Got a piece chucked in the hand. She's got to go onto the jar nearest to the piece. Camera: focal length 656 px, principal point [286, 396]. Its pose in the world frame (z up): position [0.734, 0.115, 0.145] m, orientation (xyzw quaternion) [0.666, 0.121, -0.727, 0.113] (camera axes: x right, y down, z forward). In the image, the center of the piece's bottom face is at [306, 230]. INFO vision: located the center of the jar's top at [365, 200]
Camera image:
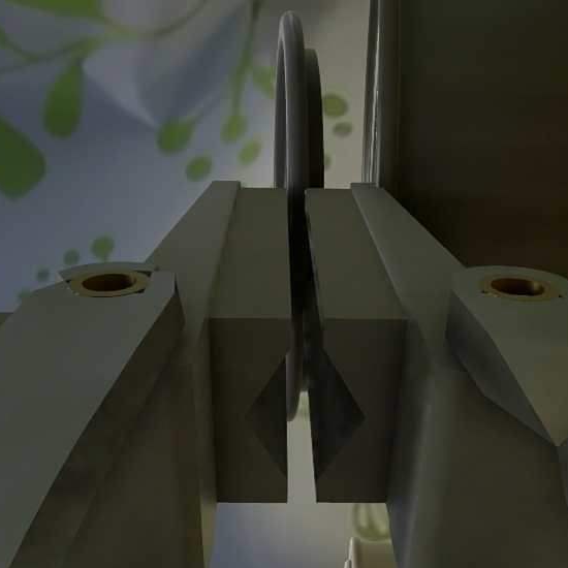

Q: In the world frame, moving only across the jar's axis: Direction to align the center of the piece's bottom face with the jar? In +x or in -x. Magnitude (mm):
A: Unclear from this view: somewhere between 20 mm -x and 1 mm -x. A closer look or another angle would help.

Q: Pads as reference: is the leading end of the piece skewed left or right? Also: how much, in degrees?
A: right, 88°

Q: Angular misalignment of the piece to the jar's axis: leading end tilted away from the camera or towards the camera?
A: away

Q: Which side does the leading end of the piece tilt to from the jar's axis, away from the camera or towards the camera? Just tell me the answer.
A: away

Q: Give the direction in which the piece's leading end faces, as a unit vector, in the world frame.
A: [-0.13, -0.02, -0.99]

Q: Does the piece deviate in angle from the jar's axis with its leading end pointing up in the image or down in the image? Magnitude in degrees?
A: 0°

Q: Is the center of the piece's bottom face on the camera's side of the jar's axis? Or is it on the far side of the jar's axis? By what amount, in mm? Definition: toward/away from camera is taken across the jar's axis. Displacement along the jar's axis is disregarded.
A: Can't tell exactly from this view: somewhere between 24 mm to the camera's side and 3 mm to the far side. A closer look or another angle would help.

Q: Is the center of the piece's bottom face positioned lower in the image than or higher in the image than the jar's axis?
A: lower

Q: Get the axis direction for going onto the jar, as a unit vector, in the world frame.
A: [0.00, 0.00, -1.00]

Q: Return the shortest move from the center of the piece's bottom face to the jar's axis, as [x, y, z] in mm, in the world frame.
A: [-8.6, 6.1, 0.0]
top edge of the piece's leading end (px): [309, 50]
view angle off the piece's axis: 85°
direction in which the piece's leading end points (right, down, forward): [1.00, 0.00, 0.05]
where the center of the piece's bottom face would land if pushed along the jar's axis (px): [365, 230]
